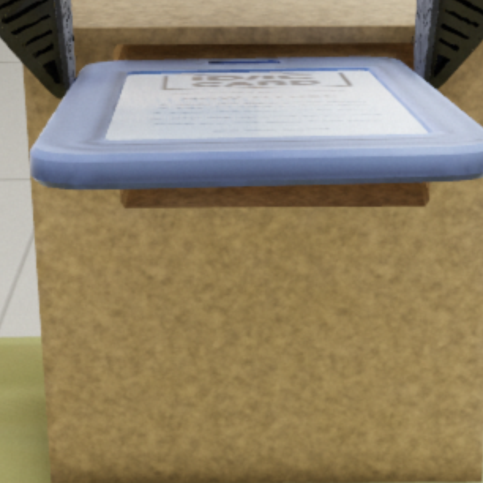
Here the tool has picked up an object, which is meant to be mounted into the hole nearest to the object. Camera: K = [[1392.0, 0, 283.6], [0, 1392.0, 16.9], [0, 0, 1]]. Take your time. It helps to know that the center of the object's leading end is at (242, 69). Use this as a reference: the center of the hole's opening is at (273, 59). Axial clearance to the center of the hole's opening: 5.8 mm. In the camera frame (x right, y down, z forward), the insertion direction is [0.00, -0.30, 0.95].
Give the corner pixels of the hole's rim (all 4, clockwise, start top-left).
(112, 44), (433, 42), (432, 74), (114, 76)
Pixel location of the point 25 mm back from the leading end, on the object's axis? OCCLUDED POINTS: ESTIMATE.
(246, 85)
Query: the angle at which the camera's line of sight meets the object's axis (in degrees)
8°
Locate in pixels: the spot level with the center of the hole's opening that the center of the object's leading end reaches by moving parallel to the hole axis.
(243, 60)
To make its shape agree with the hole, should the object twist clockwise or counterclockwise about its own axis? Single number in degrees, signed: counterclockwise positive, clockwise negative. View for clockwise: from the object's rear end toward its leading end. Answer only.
0
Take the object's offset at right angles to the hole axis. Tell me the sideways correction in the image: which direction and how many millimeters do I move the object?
Right, 6.7 mm
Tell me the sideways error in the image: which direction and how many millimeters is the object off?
Left, 6.7 mm
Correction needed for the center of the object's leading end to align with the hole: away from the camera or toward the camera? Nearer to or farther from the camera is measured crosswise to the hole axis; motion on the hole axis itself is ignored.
Toward
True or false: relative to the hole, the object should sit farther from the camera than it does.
False
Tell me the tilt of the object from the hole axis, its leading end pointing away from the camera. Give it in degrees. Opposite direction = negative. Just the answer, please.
12
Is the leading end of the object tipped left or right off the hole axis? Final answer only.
Left
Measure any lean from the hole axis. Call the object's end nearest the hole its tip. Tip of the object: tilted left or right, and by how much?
Left by 3°
